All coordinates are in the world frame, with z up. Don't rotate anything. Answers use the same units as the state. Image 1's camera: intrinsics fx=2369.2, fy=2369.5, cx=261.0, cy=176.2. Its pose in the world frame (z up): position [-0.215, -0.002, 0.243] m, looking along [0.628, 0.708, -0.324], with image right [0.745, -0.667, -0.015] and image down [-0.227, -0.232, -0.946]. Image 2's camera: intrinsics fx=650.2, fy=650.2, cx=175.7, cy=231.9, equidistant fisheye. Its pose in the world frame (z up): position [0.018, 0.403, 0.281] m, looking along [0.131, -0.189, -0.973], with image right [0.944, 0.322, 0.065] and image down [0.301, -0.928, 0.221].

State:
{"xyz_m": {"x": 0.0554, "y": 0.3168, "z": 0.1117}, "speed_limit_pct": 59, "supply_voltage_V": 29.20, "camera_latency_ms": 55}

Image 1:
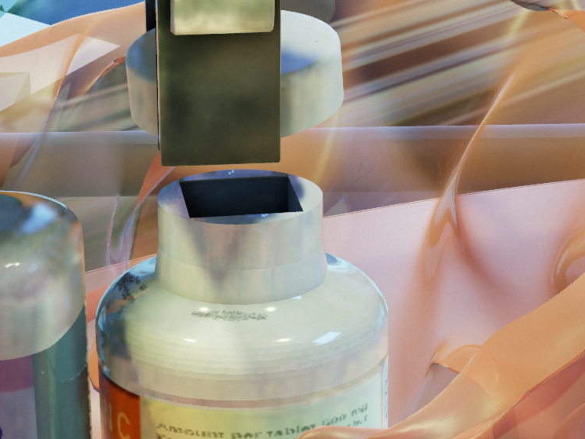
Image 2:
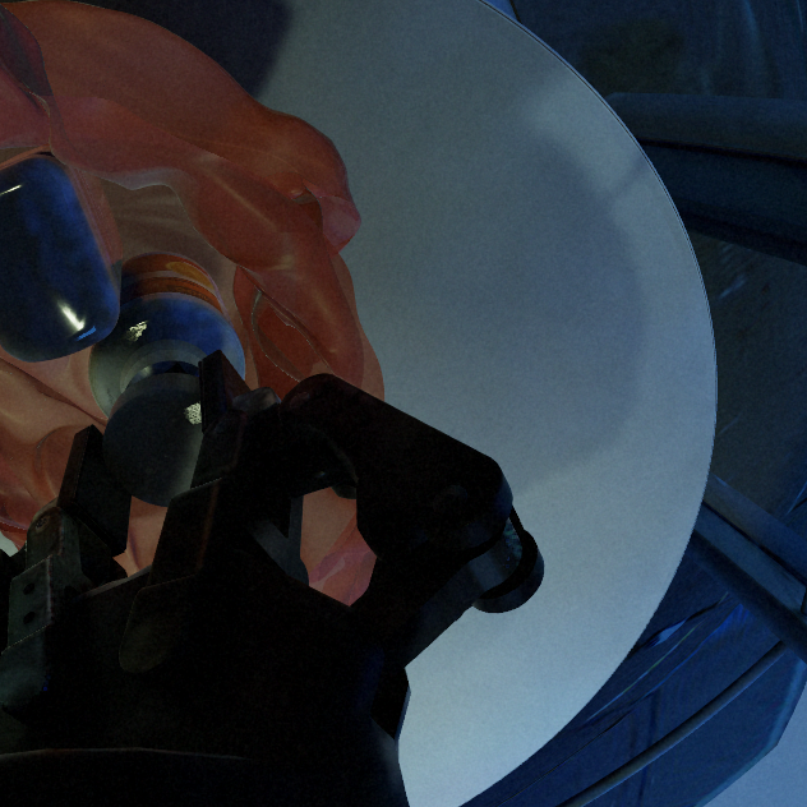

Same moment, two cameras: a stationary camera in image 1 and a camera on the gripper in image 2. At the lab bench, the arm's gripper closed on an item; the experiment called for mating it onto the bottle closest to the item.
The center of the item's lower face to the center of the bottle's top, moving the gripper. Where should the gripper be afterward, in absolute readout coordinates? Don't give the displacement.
{"x": 0.0556, "y": 0.3167, "z": 0.0933}

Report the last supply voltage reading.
29.20 V
